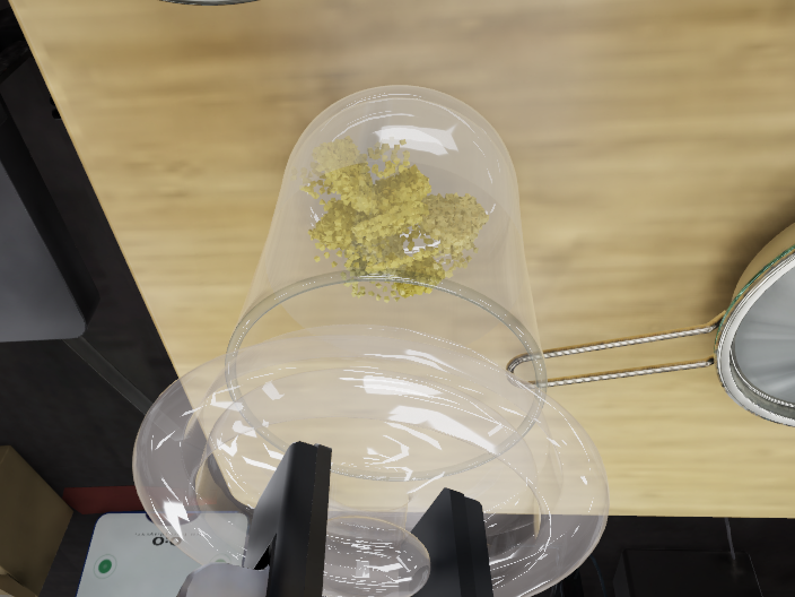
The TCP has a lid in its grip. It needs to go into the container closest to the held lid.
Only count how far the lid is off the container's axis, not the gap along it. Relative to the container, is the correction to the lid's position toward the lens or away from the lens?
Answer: Away from the lens
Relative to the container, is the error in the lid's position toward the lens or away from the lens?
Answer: Toward the lens
